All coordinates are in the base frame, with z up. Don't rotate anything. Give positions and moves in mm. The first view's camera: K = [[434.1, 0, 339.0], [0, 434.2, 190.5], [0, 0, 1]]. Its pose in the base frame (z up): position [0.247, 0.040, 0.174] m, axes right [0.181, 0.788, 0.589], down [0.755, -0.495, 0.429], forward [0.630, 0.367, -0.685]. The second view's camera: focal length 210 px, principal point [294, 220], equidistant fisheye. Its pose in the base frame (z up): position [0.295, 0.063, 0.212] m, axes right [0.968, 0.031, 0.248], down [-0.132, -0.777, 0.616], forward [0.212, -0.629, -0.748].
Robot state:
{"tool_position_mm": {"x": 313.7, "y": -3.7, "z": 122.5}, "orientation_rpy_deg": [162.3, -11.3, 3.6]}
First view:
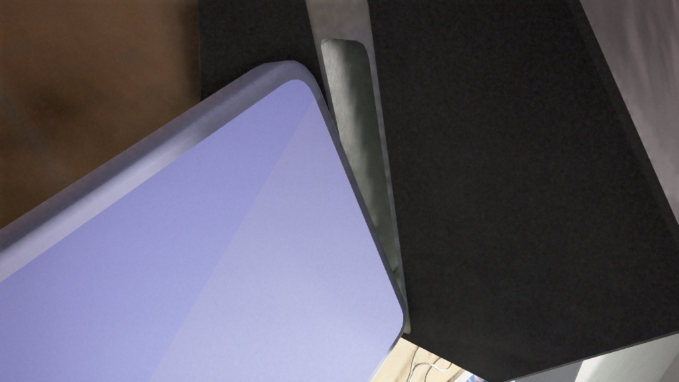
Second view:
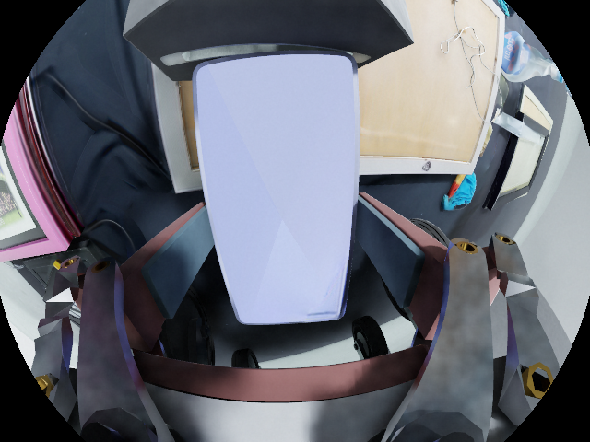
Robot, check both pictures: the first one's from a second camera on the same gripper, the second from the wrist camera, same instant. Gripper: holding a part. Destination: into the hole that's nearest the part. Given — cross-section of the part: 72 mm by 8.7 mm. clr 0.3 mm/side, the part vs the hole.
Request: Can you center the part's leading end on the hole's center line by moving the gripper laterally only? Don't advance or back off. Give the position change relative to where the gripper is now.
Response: {"x": -1.4, "y": 1.2, "z": 3.6}

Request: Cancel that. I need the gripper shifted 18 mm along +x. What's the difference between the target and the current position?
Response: {"x": 18.0, "y": 0.0, "z": 0.0}

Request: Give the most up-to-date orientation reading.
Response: [162.3, -11.3, 3.6]
